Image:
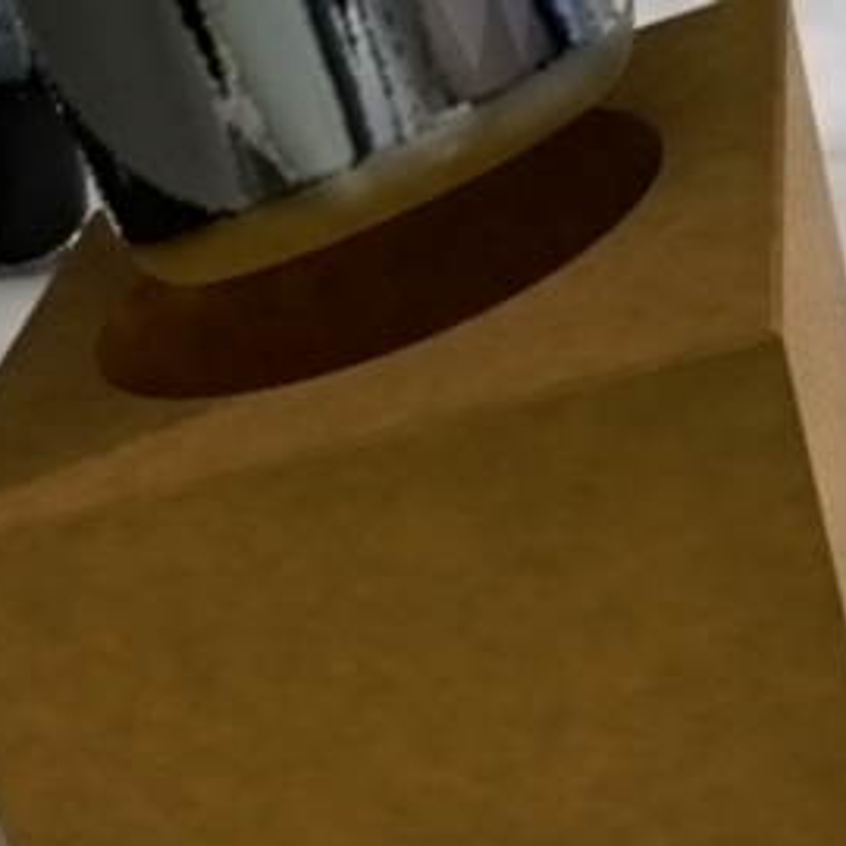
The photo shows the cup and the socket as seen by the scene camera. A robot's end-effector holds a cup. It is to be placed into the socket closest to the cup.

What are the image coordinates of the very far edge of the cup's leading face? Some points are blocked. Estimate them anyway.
(377, 151)

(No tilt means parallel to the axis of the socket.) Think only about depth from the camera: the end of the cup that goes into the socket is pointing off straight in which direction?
Toward the camera

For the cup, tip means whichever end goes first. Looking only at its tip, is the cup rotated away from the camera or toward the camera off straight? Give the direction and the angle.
Toward the camera, 9.6°

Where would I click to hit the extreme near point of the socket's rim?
(395, 351)

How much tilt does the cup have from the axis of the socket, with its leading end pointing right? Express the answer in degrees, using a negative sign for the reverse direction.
2.7

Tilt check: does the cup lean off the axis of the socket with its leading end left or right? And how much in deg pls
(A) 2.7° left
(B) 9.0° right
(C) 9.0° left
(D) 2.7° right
D

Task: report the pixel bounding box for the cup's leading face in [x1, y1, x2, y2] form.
[162, 69, 631, 293]

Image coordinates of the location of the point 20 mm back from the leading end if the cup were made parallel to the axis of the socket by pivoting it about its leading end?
(330, 4)

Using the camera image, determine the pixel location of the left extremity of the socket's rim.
(93, 354)

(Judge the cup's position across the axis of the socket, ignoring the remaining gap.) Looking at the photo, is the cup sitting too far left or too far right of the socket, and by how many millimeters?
Too far right, 4.5 mm

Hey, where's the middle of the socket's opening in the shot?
(364, 247)

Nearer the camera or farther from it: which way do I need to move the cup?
Nearer the camera.

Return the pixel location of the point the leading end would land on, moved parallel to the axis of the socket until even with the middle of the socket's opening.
(401, 226)

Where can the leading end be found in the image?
(387, 182)

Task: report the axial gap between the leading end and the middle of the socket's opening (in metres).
0.0053 m

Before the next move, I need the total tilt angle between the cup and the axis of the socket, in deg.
9.9°
